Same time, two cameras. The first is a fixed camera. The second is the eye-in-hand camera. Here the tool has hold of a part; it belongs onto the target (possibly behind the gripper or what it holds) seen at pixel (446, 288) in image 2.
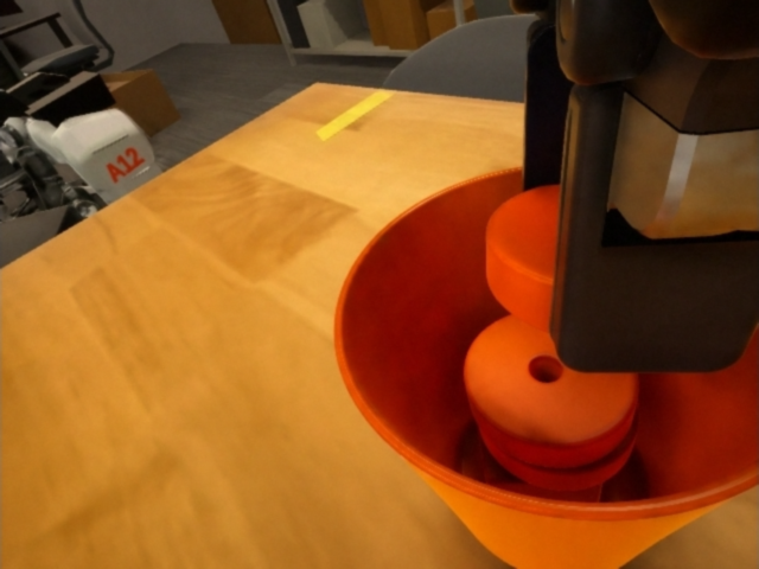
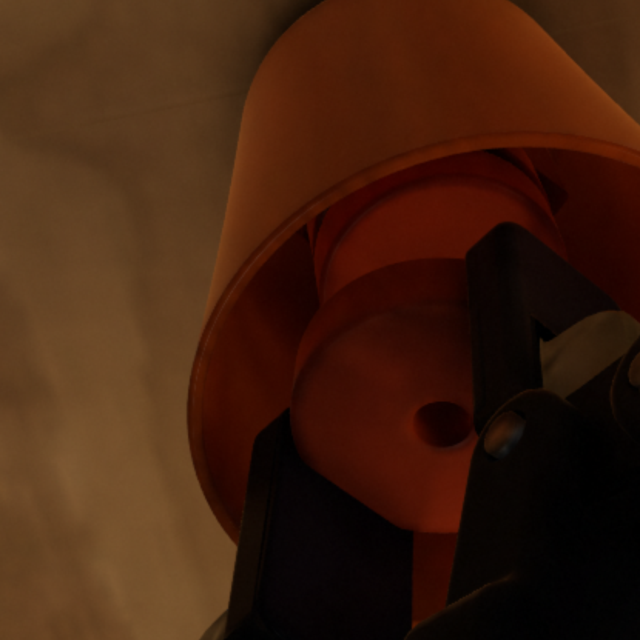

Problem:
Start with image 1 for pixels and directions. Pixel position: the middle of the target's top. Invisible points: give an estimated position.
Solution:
(545, 368)
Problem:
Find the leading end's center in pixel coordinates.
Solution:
(594, 274)
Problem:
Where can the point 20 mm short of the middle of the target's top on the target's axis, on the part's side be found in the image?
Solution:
(544, 310)
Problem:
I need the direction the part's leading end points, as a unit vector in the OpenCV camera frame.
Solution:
[0.15, 0.80, 0.58]
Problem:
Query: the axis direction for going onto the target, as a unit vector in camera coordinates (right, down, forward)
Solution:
[0.26, 0.70, 0.66]
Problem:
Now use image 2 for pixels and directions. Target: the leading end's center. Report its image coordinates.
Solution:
(441, 374)
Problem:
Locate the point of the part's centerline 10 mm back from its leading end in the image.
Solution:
(441, 425)
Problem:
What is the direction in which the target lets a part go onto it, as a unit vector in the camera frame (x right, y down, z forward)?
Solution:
[-0.17, -0.48, 0.86]
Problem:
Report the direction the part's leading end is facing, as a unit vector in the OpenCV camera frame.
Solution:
[-0.01, -0.52, 0.85]
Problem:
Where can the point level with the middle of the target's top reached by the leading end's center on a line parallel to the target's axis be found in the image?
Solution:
(410, 254)
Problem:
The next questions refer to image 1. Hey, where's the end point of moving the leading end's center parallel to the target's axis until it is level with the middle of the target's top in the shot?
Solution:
(585, 370)
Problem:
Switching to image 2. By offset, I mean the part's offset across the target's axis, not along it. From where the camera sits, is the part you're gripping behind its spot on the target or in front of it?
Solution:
In front
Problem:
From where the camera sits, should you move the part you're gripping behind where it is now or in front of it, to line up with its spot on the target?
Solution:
Behind
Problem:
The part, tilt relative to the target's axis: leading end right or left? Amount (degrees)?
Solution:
right, 10 degrees
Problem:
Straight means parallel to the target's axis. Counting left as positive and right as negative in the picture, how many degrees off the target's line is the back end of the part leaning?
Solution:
10°
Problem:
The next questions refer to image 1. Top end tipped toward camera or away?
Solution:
away
